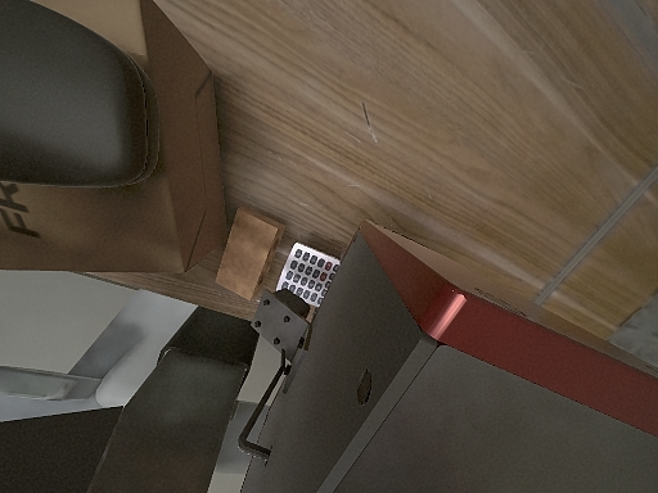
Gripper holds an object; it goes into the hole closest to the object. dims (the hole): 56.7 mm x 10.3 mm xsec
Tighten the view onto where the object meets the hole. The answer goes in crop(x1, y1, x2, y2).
crop(230, 190, 370, 330)
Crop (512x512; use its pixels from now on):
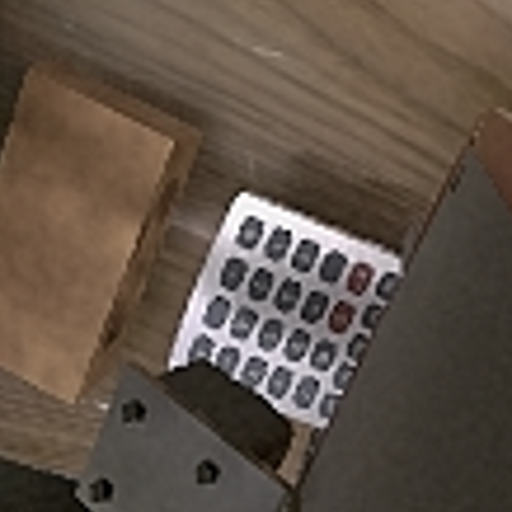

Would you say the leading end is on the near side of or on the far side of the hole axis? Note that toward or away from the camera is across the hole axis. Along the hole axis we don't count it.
Near side

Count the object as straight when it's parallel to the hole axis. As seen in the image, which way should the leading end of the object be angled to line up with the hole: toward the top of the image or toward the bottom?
top

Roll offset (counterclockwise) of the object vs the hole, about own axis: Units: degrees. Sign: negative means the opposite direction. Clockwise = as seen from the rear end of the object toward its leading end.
-2

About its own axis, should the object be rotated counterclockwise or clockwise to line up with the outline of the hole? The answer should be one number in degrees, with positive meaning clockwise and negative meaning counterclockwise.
-2

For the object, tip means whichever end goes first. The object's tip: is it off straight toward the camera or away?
Toward, by 10°.

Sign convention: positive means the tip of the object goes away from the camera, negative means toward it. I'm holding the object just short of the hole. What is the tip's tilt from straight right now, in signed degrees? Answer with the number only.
-10

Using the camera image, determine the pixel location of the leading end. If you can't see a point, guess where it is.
(199, 277)

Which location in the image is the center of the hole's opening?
(140, 265)

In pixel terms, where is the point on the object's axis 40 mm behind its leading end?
(337, 332)

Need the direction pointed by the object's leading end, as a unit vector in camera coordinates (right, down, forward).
[-0.91, -0.39, -0.11]

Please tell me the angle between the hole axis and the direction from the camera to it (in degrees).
72°

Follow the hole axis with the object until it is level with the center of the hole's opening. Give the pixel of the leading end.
(132, 242)
